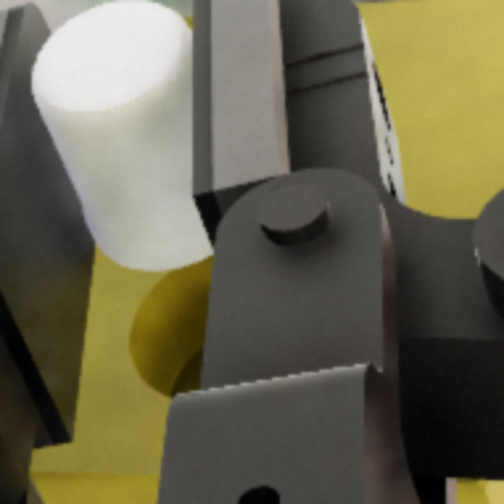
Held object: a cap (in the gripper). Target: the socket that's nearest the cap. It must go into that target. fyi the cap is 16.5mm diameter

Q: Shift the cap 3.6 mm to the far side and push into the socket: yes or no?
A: No. Tilt the cap's back end 3 degrees to the far side, pivoting on its leading end. Then make that move, and push it straight in.
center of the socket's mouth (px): (229, 318)
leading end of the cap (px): (176, 202)
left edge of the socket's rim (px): (132, 363)
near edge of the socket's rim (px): (262, 389)
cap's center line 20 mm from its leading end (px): (105, 49)
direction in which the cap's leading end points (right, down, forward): [0.28, 0.68, 0.67]
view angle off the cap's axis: 46 degrees
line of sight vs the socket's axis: 45 degrees
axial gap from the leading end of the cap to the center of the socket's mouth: 20.2 mm
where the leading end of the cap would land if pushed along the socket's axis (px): (240, 341)
